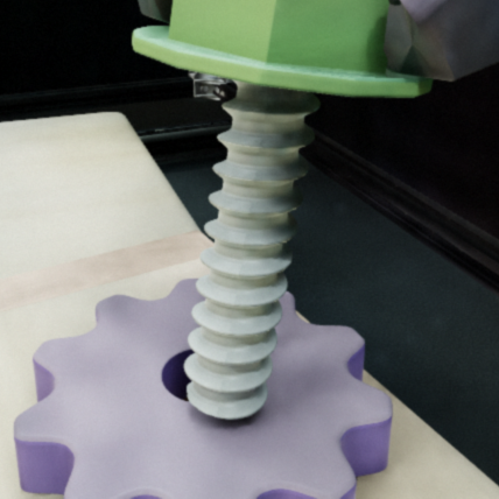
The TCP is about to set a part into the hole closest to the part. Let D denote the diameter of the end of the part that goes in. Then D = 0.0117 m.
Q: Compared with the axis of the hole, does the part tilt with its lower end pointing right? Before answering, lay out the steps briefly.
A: Lower end at (225, 398)
50 mm back along its center line: (286, 29)
If it were straight, that would be at (223, 30)
The difference has a component of 65.0 px right
At about 8.73 px/mm, that's 65.0 / 8.73 = 7.4 mm
Its top leans asin(7.4 / 50) = 9° that way, so its lower end points left
Answer: no

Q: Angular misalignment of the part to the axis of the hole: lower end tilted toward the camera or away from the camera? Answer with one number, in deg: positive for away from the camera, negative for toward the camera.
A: -5

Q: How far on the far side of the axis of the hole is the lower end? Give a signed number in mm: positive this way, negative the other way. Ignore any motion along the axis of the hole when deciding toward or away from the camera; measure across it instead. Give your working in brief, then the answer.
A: Lower end at (225, 398), hole at (203, 373)
Gap along the axis ≈ 1.3 mm
Pushed straight in, it lands at (225, 406)
Its miss has a component of 33.0 px toward the camera
Scale that way ≈ 4.88 px/mm
Offset = 33.0 / 4.88 = 6.8 mm
Answer: -6.8
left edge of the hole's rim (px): (161, 373)
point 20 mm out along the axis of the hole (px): (200, 250)
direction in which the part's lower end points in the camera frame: [-0.13, 0.96, 0.23]
